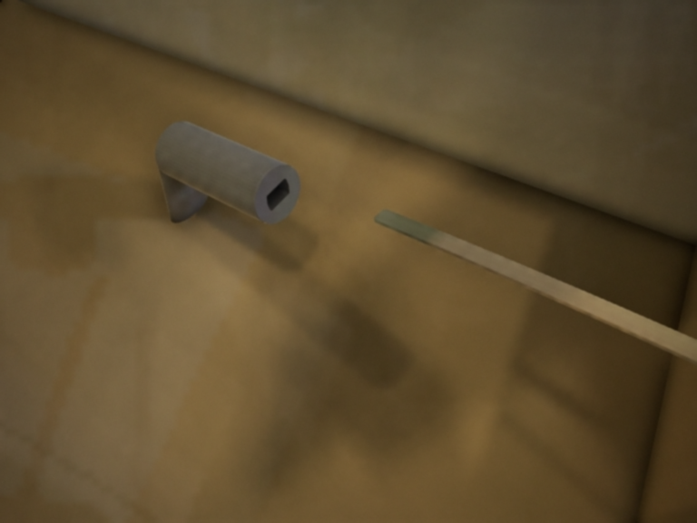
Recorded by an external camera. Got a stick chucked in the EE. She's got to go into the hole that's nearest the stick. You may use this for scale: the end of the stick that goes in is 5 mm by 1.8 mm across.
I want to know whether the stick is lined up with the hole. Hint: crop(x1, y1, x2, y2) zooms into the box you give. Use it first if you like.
crop(200, 120, 490, 410)
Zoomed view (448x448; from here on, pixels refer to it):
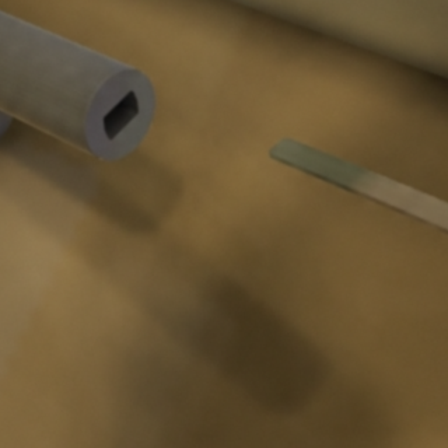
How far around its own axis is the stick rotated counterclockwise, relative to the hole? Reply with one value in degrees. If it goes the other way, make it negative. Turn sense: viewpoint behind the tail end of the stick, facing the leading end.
-5
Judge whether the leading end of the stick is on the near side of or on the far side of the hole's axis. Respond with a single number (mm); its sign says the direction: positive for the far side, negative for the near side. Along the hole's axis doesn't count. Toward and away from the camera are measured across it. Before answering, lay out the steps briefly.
Leading end at (277, 146), hole at (121, 115)
Gap along the axis ≈ 26.3 mm
Pushed straight in, it lands at (162, 97)
Its miss has a component of 30.7 px to the far side
Scale that way ≈ 3.81 px/mm
Offset = 30.7 / 3.81 = 8.1 mm
So: 8.1
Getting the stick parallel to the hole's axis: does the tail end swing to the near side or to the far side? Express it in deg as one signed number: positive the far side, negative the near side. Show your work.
Leading end at (277, 146)
30 mm back along its center line: (416, 210)
If it were straight, that would be at (430, 213)
The difference has a component of 11.9 px to the near side
At about 3.13 px/mm, that's 11.9 / 3.13 = 3.8 mm
Its tail end leans asin(3.8 / 30) = 7° that way, so its leading end points to the far side
So: 7
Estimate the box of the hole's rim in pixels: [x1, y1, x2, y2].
[103, 90, 138, 139]
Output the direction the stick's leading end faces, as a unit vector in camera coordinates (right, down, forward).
[-0.66, -0.35, 0.67]
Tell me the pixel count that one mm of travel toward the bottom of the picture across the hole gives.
5.9
